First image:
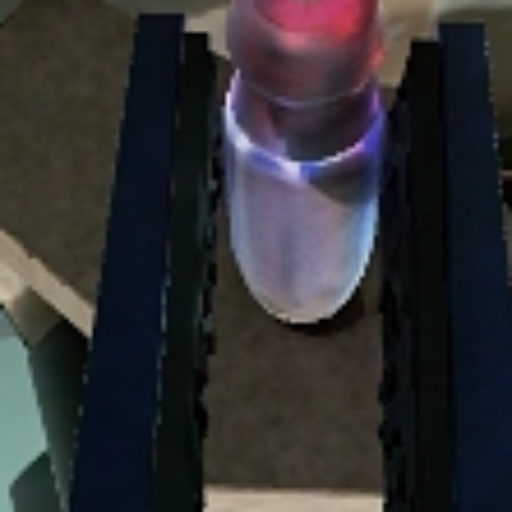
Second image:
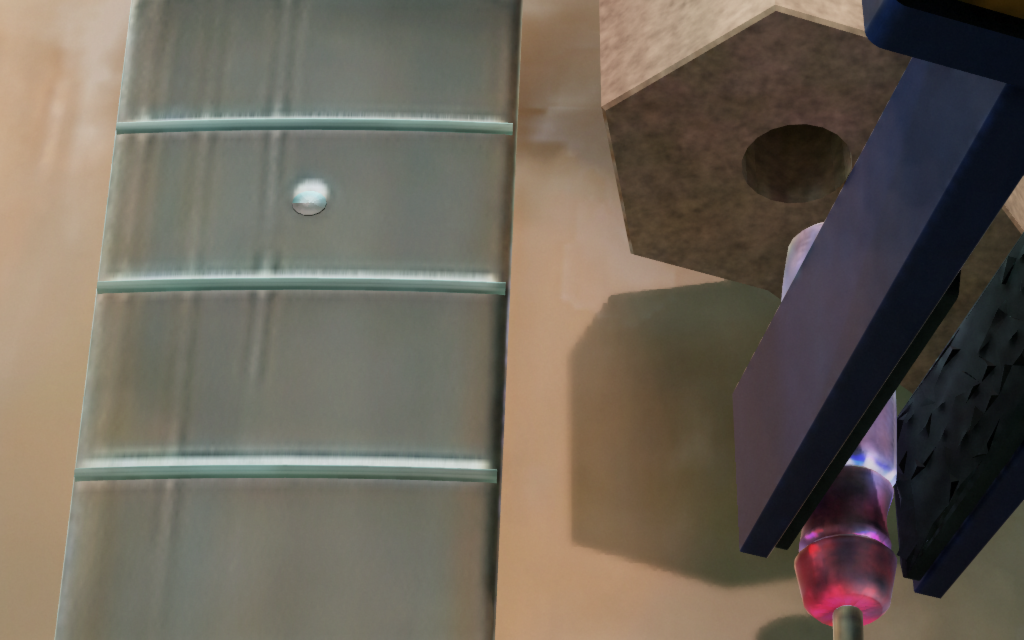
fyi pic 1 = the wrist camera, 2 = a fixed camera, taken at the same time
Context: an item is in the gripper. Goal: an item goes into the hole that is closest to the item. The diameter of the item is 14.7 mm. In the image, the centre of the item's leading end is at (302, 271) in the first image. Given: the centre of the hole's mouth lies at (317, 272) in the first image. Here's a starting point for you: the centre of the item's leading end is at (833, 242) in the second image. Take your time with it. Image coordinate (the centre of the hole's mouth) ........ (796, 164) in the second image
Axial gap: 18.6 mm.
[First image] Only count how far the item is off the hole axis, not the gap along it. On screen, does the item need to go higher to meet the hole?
Yes
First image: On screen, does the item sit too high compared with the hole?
No
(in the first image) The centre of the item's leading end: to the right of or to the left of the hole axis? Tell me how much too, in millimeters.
left, 2 mm
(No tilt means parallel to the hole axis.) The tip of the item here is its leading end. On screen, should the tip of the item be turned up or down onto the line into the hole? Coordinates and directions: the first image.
up
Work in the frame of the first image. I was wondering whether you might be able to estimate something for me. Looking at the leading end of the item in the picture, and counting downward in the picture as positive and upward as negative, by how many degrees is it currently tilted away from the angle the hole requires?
+8°
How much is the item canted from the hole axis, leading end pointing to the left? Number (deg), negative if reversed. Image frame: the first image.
-1
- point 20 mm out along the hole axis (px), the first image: (324, 228)
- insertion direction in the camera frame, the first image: [-0.05, 0.47, 0.88]
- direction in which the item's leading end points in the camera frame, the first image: [-0.03, 0.58, 0.81]
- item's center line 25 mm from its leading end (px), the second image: (839, 397)
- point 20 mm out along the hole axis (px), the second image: (805, 267)
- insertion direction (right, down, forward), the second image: [0.01, -0.74, 0.68]
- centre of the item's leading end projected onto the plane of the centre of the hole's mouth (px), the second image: (824, 146)
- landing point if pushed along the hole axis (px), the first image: (298, 308)
